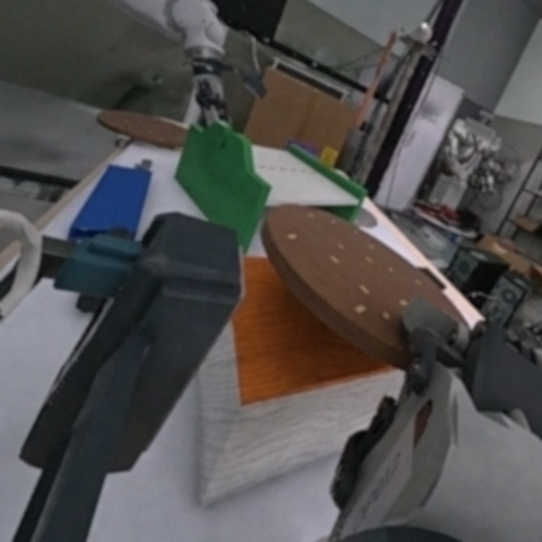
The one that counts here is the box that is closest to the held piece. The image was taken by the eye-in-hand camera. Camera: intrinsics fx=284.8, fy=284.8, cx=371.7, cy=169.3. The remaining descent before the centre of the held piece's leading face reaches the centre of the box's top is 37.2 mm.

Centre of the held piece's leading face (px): [367, 275]
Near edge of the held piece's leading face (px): [339, 335]
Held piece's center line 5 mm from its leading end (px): [370, 270]
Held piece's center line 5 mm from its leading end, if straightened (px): [369, 270]
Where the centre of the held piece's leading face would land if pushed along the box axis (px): [348, 316]
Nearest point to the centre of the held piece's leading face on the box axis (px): [381, 265]

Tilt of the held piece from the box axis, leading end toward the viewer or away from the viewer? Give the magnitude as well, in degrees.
Toward, 9 degrees

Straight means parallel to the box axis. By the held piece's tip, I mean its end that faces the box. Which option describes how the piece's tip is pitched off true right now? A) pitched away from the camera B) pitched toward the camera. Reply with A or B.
B

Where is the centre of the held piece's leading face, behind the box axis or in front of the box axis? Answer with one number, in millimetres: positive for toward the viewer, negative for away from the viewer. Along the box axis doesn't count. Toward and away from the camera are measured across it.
25.4

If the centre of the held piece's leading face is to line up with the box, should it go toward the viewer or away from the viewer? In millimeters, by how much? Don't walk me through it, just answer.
Away, 25.4 mm
